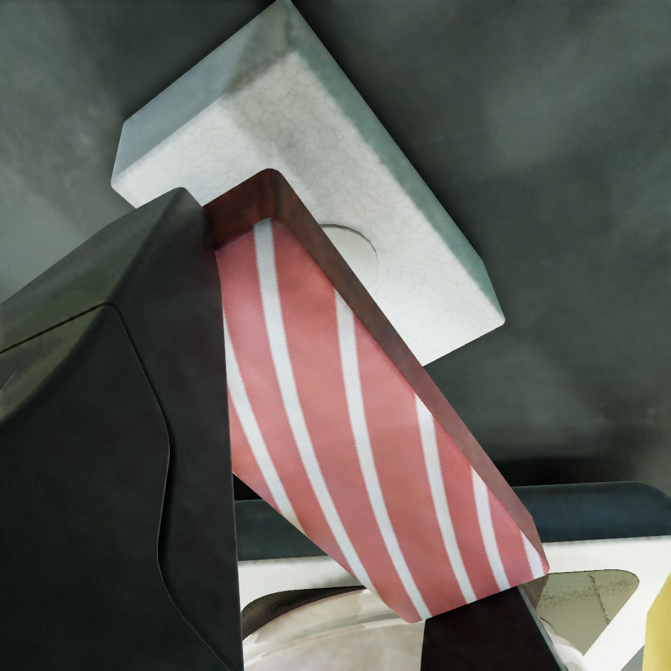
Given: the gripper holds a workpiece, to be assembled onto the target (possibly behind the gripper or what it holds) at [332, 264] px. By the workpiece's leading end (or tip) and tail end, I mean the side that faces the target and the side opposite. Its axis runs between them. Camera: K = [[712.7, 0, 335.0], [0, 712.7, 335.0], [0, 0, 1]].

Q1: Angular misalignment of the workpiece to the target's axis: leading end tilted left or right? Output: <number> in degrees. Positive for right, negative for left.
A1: 0
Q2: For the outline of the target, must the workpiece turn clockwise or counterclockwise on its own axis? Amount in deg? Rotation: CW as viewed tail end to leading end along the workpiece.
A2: 5° counterclockwise
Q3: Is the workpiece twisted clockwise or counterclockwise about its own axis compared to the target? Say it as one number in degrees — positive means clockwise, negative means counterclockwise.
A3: +5
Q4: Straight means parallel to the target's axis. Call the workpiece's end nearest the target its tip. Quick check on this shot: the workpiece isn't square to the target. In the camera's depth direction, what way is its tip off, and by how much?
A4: Away from the camera, 5°
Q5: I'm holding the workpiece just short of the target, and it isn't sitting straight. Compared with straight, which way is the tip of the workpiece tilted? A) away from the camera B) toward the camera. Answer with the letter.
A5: A
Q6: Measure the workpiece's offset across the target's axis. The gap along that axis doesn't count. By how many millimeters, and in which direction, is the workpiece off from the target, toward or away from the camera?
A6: 3.8 mm toward the camera
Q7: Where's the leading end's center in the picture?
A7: [353, 419]
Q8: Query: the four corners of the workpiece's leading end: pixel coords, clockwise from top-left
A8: [85, 274], [274, 160], [534, 517], [399, 570]
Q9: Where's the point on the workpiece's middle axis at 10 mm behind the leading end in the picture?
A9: [361, 477]
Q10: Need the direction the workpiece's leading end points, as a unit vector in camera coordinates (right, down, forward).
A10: [-0.09, -0.65, 0.76]
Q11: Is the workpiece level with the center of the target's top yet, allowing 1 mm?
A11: No
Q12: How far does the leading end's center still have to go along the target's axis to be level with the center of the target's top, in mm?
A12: 37.9 mm
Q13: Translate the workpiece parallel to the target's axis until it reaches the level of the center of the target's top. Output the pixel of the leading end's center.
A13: [327, 247]
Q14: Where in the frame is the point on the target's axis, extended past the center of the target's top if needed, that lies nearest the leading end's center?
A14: [358, 435]
